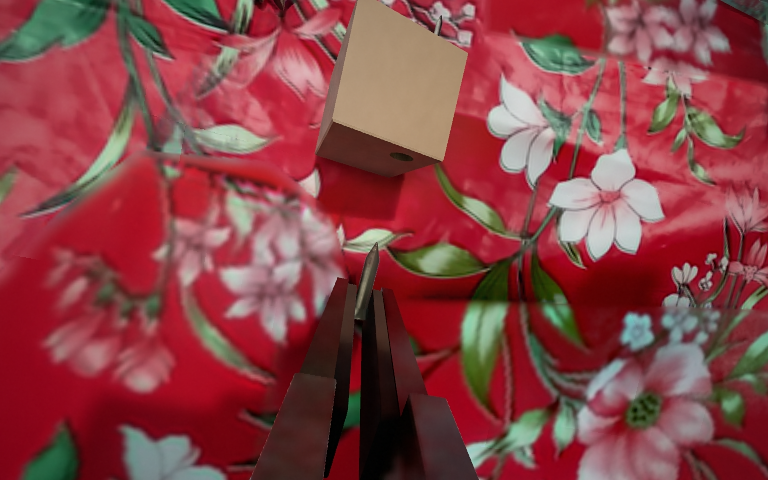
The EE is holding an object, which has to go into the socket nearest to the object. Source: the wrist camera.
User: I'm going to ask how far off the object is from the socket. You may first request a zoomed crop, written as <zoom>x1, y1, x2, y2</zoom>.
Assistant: <zoom>200, 20, 490, 310</zoom>
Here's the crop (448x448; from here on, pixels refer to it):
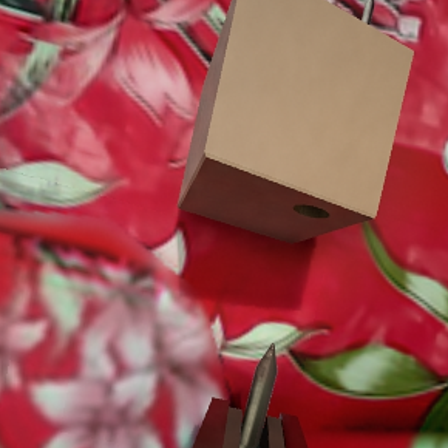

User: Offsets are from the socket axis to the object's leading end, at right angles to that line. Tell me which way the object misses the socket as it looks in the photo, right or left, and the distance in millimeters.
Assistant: Left, 1.7 millimeters

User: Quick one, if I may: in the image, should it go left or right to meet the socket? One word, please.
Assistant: right

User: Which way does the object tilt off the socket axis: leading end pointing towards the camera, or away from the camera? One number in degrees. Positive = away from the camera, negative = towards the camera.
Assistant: -1

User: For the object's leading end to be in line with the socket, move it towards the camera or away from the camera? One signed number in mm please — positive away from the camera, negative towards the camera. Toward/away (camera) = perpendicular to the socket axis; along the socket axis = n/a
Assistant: -0.4

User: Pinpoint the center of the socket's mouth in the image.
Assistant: (311, 211)

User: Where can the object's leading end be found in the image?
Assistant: (273, 343)

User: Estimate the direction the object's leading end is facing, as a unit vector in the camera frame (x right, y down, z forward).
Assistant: [0.25, -0.97, -0.05]

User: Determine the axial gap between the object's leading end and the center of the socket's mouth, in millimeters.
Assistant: 27.6

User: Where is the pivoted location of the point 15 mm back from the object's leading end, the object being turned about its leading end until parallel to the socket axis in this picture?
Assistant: (257, 414)

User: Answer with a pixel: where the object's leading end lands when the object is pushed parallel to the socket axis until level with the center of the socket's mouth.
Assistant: (303, 210)
